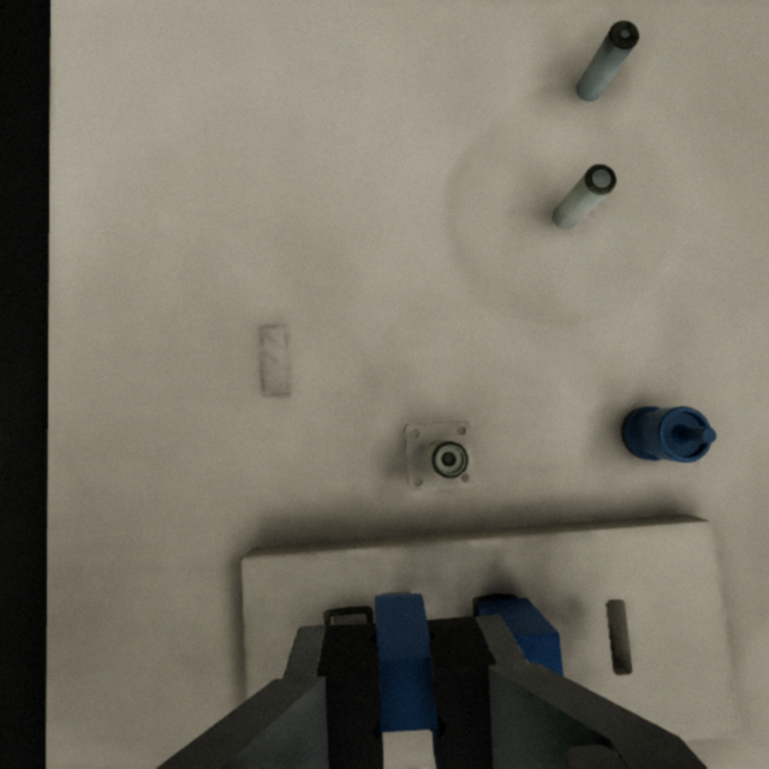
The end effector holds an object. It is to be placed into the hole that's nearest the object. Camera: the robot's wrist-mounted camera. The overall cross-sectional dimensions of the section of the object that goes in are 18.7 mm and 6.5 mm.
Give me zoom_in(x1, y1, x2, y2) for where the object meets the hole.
zoom_in(270, 419, 620, 769)
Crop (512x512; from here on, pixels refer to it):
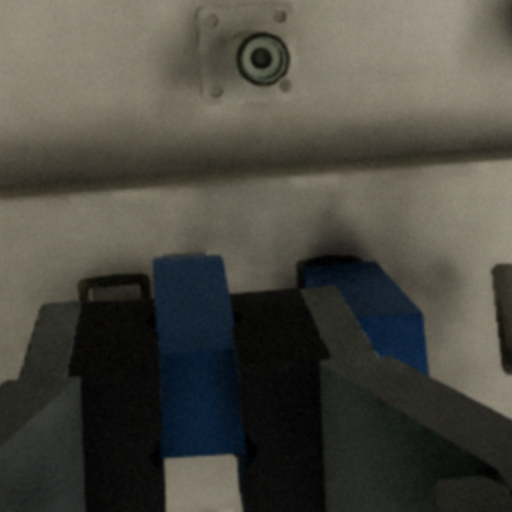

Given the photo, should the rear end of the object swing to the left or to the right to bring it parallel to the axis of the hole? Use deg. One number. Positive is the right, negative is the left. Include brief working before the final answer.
Leading end at (187, 322)
20 mm back along its center line: (196, 377)
If it were straight, that would be at (199, 406)
The difference has a component of 1.7 px to the left
At about 8.62 px/mm, that's 1.7 / 8.62 = 0.2 mm
Its rear end leans asin(0.2 / 20) = 1° that way, so its leading end points to the right
Final answer: 1

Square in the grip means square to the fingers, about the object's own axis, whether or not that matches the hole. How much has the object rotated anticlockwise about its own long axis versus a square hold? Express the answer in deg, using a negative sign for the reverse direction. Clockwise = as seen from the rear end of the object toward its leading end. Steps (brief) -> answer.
Across its leading end, its midline runs from (165, 323) to (209, 320)
Square in the fingers, that would run from (165, 323) to (209, 320)
So it's rolled about 0°
Final answer: 0

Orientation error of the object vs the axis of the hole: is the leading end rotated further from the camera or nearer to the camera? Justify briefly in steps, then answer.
If it were straight, the object would be seen about 25° from end-on
It's seen about 16° from end-on
Its rear end leans 25 - 16 = 9° nearer to the camera, so its leading end points further from the camera
Final answer: further

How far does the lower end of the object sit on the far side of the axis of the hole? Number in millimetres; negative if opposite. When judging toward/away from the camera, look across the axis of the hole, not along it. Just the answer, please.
-8.7

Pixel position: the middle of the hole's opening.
(117, 352)

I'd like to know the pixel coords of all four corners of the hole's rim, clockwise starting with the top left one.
(87, 288), (140, 283), (148, 418), (94, 423)

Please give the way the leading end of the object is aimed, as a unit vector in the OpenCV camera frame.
[-0.02, 0.25, 0.97]

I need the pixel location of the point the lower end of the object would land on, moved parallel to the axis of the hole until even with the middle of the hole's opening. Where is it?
(183, 292)

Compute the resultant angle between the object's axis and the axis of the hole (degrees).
9

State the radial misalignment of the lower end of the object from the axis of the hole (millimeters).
13.9
